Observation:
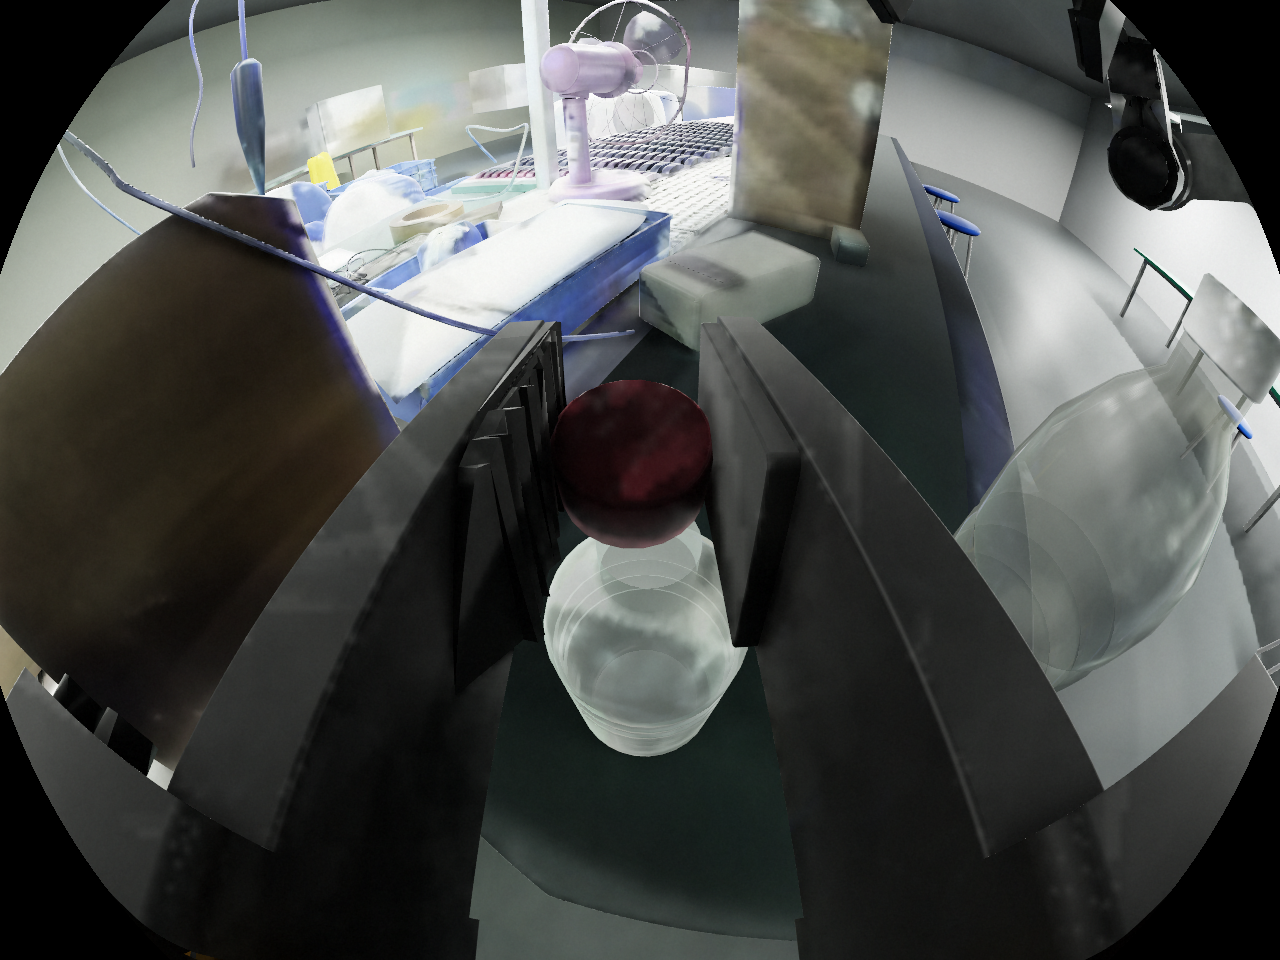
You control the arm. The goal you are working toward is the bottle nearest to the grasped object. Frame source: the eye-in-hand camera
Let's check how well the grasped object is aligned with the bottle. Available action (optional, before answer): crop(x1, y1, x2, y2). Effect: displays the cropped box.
crop(510, 400, 820, 710)
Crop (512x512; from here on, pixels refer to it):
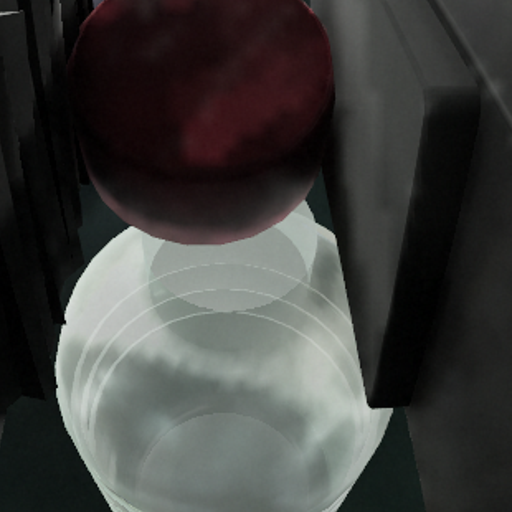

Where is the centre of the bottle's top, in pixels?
[229, 232]

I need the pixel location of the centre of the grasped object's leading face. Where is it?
[203, 140]

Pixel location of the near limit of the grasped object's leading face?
[203, 250]

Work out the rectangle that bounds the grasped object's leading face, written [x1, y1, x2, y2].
[84, 47, 323, 249]

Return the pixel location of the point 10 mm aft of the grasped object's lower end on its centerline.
[202, 83]

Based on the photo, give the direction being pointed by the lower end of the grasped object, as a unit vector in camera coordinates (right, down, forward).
[0.00, 0.54, 0.84]

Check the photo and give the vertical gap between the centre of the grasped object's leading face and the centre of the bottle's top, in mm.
18.4 mm

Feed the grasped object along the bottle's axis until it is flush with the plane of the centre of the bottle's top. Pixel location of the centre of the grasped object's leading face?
[206, 236]

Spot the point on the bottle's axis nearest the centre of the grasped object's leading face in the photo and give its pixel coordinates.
[230, 136]

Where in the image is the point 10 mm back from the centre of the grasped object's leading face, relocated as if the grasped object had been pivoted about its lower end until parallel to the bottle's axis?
[201, 72]

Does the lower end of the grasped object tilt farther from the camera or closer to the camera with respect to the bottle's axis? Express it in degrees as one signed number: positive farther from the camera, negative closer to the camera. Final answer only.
8.1

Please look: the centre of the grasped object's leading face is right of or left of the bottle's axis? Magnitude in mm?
Left, 2.8 mm

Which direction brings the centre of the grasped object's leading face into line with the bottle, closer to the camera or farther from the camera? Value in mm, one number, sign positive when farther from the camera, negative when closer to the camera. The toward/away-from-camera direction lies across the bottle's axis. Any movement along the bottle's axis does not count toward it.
0.5

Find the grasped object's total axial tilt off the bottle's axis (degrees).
8.1 degrees

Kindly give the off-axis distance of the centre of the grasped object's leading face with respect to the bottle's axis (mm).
2.9 mm
